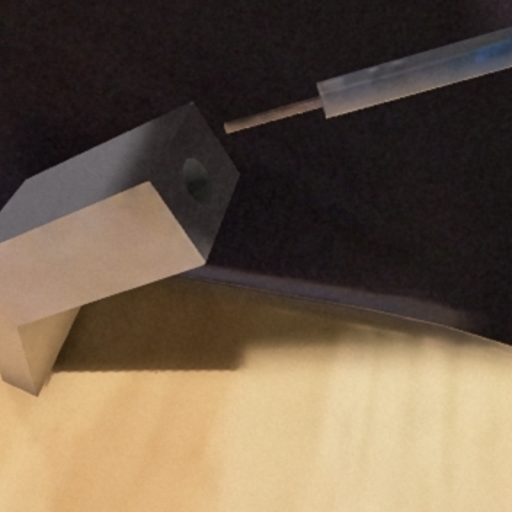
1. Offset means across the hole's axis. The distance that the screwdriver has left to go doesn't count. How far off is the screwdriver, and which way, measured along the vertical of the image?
5.9 mm toward the top
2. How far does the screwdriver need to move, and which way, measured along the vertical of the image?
5.9 mm toward the bottom
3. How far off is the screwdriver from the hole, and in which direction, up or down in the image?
5.9 mm up
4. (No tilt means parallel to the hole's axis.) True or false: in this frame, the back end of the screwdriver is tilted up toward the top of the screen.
False
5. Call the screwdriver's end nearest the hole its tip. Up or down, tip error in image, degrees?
Up 7°
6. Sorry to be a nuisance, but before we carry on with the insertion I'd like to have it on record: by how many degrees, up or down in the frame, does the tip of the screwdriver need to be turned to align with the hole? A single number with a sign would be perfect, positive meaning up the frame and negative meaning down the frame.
-7°
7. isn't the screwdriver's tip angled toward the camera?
yes
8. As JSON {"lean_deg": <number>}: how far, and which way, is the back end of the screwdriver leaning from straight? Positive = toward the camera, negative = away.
{"lean_deg": -20}
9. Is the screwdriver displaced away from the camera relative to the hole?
No
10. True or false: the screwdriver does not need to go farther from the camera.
False
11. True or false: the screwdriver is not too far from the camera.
True
